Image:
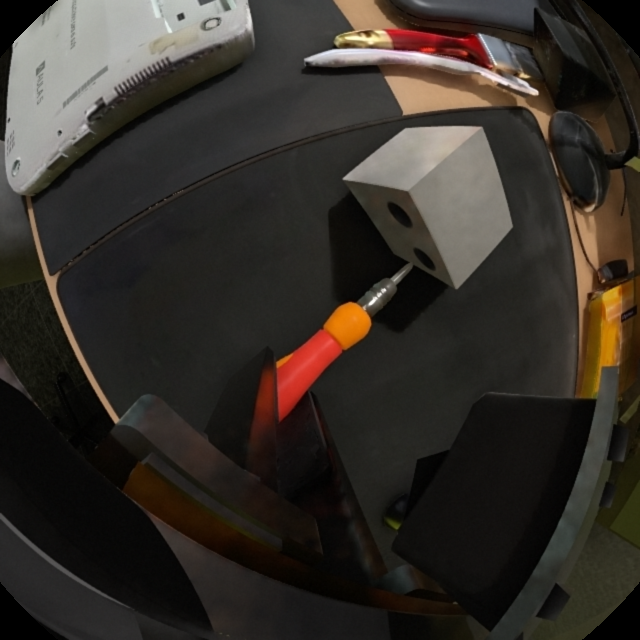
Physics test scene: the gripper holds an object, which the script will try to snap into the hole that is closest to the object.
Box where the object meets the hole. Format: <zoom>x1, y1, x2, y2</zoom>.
<zoom>330, 230, 440, 340</zoom>
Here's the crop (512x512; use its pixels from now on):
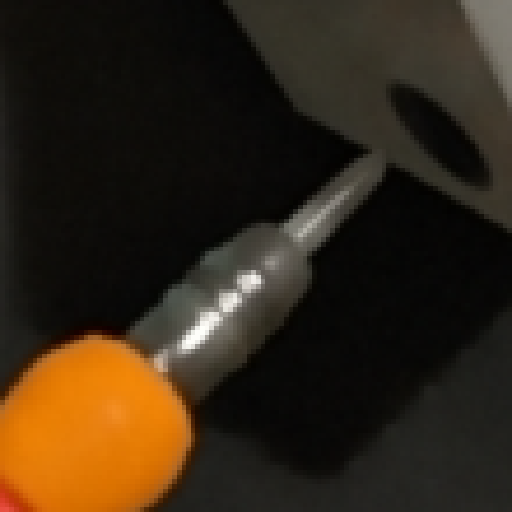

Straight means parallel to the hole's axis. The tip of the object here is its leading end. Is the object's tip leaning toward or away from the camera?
It's leaning away from the camera.

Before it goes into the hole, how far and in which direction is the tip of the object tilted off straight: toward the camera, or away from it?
12.4° away from the camera

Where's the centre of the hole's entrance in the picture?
(439, 136)

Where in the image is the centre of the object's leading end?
(388, 151)

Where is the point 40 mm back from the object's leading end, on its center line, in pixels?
(109, 419)

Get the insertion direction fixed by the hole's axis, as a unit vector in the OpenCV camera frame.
[0.72, -0.69, -0.09]

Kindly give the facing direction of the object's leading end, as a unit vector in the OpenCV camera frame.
[0.73, -0.67, 0.13]

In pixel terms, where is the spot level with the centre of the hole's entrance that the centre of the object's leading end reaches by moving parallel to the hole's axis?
(426, 113)

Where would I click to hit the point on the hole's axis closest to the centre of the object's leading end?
(402, 173)
